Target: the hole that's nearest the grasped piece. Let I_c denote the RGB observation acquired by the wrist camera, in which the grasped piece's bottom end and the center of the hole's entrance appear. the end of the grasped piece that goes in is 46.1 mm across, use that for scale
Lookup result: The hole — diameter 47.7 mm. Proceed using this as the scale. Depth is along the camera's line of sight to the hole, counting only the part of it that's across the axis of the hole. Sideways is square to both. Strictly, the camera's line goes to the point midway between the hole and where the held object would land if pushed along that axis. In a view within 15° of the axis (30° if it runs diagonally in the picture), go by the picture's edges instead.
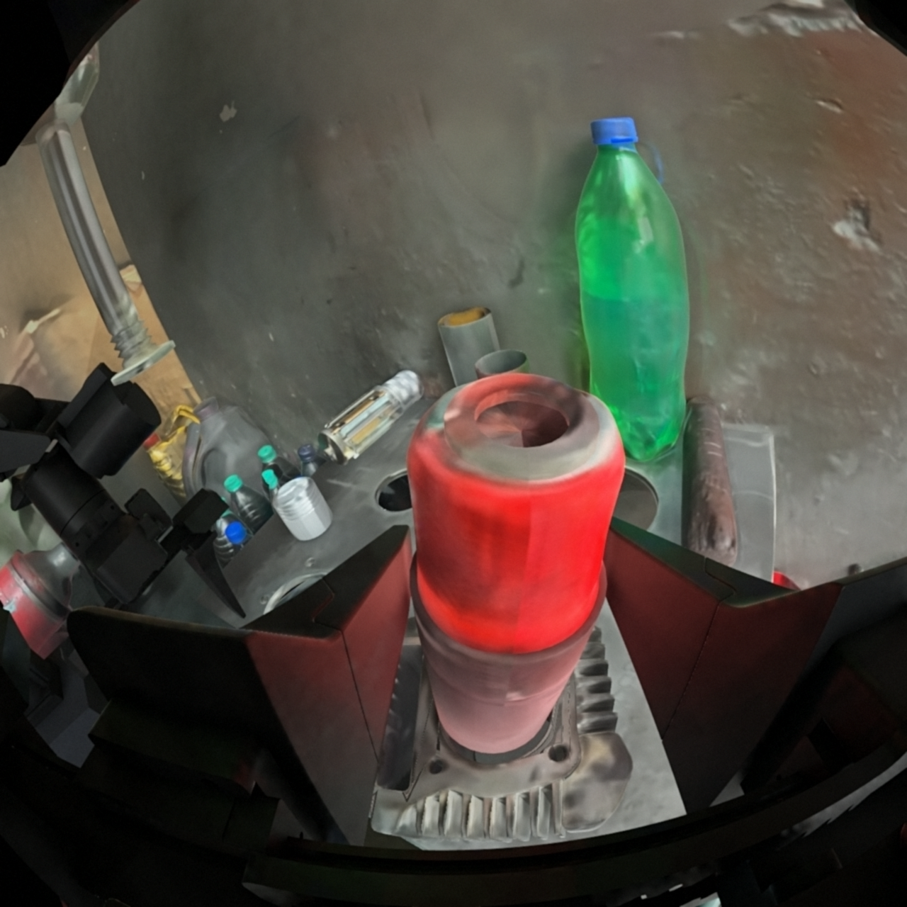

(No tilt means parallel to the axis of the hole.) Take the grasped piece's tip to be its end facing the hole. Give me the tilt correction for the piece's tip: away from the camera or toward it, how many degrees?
Toward the camera, 7.4°

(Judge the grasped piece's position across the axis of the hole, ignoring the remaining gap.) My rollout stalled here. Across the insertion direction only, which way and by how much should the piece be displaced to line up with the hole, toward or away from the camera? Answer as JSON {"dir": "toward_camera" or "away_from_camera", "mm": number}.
{"dir": "toward_camera", "mm": 1.7}

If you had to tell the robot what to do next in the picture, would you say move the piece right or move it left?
I'd say move it left.

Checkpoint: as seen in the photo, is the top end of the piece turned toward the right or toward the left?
right
